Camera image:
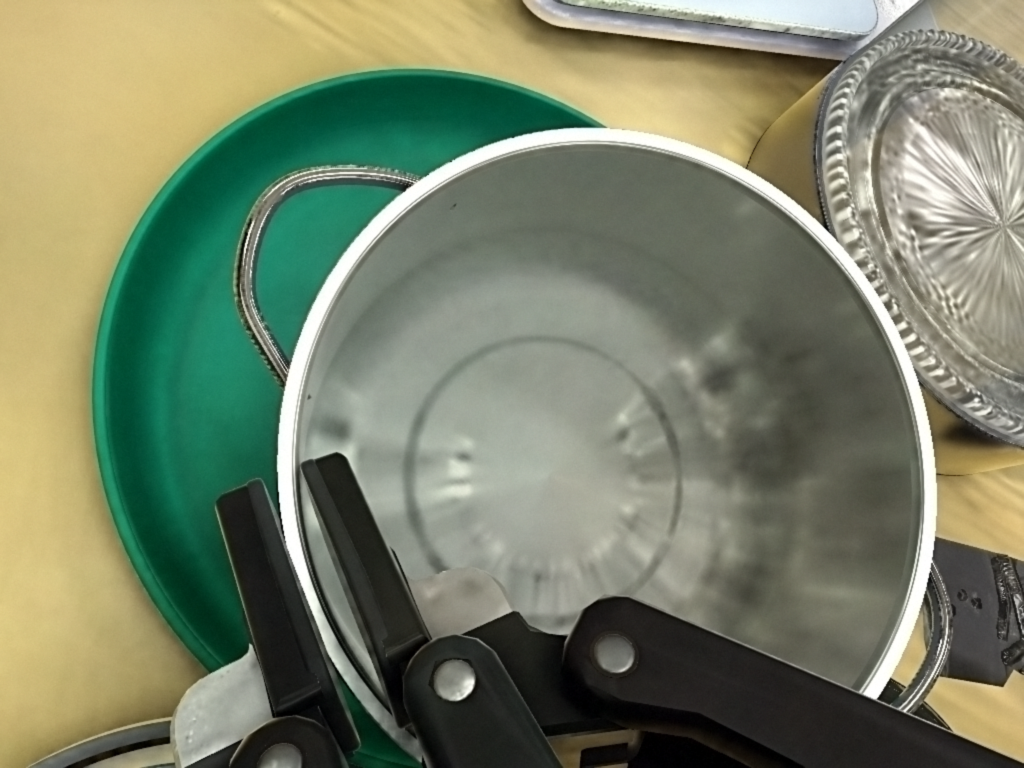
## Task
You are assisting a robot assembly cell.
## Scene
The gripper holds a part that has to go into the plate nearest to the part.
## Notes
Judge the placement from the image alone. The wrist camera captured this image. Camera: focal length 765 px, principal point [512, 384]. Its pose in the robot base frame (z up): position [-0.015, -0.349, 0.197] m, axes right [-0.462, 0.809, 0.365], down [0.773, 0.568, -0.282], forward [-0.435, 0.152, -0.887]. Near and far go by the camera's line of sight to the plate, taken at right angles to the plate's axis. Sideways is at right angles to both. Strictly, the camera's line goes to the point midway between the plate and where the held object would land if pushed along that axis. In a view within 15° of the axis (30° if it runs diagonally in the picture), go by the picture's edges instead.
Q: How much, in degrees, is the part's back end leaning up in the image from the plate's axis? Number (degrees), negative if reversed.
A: -1
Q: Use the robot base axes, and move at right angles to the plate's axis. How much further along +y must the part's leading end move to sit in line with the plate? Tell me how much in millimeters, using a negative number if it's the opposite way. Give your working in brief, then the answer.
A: Move down in the image ≈ -25.5 mm, along [0.44, 0.90, 0.00]
Move farther from the camera ≈ 6.7 mm, along [-0.90, 0.44, 0.00]
y: -25.5 × 0.9 + 6.7 × 0.44 = -20.0 mm
=> -20.0
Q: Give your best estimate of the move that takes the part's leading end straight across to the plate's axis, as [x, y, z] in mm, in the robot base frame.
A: [-17.3, -19.8, 0.0]
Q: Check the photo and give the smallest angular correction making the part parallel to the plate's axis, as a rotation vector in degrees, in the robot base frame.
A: [-3, -9, 0]
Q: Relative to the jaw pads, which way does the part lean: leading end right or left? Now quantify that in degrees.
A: 0 degrees
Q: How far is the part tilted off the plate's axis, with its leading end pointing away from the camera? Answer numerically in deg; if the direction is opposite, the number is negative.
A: 9
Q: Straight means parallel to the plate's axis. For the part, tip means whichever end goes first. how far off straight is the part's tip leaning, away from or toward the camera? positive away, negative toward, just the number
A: +9°
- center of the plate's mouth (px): [503, 381]
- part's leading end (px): [548, 475]
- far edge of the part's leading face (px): [703, 377]
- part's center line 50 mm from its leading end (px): [630, 454]
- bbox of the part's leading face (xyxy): [335, 278, 735, 696]
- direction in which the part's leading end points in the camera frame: [-0.25, 0.19, 0.95]
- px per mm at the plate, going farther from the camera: 3.5
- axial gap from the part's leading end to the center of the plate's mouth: 7.6 mm
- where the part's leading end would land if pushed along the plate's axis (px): [535, 481]
